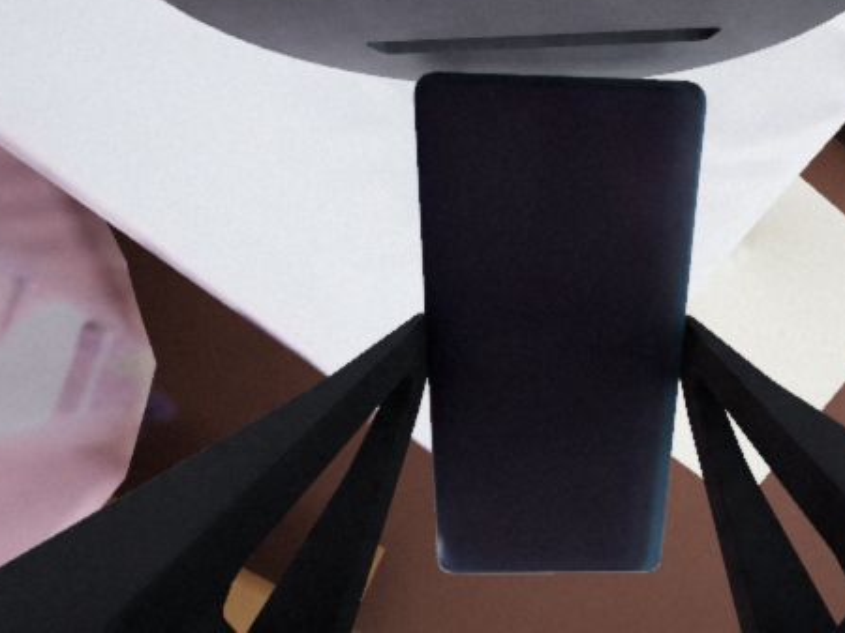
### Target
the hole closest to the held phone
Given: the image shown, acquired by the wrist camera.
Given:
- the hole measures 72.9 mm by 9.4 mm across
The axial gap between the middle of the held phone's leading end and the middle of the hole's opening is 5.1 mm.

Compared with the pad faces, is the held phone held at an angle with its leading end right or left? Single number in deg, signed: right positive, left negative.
0
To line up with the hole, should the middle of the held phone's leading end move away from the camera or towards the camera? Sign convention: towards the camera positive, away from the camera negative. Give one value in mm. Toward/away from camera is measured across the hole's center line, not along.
+12.0
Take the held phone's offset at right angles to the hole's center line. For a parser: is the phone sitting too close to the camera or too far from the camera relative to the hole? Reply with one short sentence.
It is too far from the camera.
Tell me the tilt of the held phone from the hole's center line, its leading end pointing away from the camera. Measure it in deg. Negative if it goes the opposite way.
-5
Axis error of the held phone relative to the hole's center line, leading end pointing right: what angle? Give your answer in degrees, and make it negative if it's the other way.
+4
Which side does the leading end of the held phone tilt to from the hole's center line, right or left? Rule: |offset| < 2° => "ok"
right
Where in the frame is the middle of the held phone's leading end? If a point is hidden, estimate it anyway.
(562, 76)
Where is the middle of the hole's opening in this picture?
(544, 41)
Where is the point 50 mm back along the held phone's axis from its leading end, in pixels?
(557, 265)
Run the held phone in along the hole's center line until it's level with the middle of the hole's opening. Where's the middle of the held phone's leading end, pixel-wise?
(561, 55)
